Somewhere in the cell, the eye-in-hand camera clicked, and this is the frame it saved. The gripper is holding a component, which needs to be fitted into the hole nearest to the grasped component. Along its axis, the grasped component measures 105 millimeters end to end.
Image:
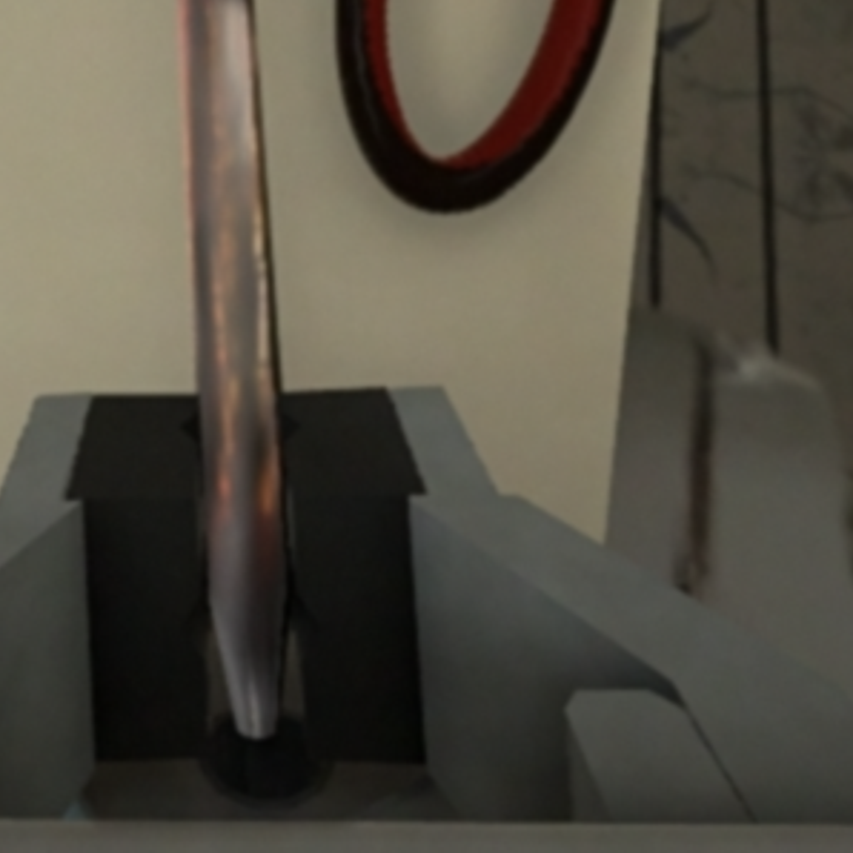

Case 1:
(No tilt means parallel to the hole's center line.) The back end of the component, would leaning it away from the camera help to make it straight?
No

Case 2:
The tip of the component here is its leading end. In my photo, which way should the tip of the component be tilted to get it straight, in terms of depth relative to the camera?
Away from the camera

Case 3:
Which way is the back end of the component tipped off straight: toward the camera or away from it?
The back end is tipped away from the camera.
